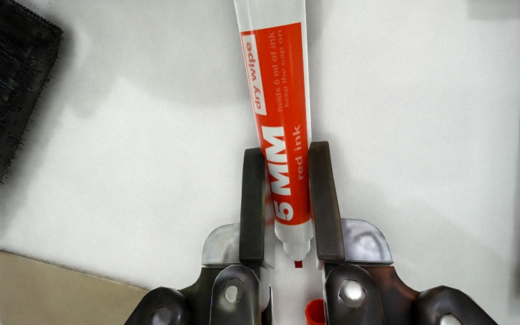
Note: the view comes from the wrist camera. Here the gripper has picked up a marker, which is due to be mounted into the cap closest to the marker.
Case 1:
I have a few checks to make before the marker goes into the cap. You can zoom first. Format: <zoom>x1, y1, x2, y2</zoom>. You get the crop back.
<zoom>220, 155, 390, 325</zoom>
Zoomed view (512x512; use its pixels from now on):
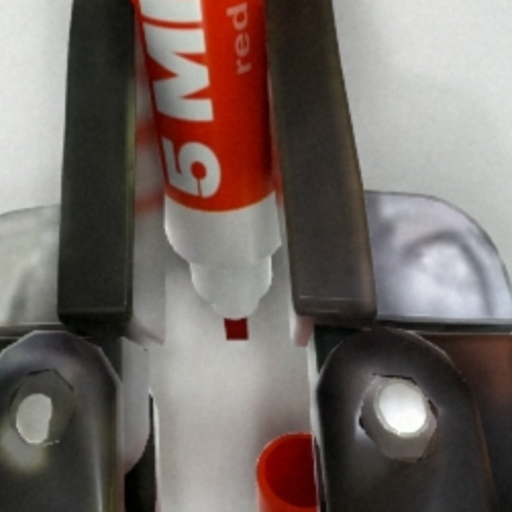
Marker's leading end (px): (237, 331)
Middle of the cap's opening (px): (303, 471)
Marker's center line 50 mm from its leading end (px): (204, 43)
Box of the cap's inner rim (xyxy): [264, 438, 344, 507]
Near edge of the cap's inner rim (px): (310, 507)
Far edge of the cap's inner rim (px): (298, 438)
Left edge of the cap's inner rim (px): (264, 473)
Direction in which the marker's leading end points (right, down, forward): [0.15, 0.86, 0.48]
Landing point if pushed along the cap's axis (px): (257, 461)

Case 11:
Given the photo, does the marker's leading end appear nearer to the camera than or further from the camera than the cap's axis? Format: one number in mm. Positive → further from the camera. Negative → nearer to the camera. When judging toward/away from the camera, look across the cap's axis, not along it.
+2.2

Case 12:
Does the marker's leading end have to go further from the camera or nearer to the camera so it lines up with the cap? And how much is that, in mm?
Nearer, 2.2 mm

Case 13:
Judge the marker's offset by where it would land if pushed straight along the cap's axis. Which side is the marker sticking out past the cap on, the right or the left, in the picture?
left

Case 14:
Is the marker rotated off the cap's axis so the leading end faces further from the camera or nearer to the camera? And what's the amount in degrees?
Further, 10°

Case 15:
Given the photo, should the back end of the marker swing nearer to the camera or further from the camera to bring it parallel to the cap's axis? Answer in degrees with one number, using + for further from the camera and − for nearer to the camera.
+10
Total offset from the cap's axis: 7.3 mm
